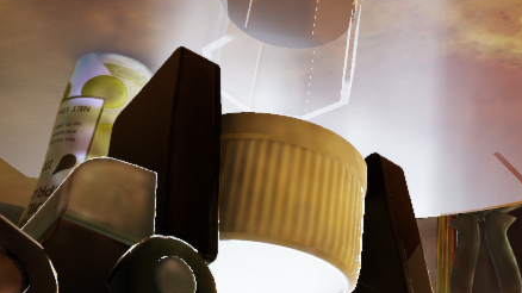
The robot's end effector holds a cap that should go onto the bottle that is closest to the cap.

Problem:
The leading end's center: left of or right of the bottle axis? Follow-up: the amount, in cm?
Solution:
Right, 0.12 cm

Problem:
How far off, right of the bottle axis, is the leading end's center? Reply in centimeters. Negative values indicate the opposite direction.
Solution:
0.12

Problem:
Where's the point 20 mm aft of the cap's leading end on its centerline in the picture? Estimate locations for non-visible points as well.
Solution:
(252, 278)

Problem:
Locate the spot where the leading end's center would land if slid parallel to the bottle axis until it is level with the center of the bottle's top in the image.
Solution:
(281, 91)

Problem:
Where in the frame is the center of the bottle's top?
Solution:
(276, 77)

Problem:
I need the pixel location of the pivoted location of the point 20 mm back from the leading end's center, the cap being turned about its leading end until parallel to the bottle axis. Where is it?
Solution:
(250, 278)

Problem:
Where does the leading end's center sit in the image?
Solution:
(268, 165)

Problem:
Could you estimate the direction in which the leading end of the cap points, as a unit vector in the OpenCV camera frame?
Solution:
[0.10, -0.85, 0.51]

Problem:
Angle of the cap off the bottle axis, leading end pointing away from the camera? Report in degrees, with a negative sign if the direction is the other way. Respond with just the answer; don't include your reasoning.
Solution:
0.3

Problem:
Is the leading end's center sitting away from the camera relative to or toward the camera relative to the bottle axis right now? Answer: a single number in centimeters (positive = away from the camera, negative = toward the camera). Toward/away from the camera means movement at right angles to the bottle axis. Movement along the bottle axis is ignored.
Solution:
0.41

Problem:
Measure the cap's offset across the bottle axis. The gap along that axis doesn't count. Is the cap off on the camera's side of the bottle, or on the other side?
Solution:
the other side

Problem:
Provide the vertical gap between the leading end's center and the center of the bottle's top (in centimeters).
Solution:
1.54 cm
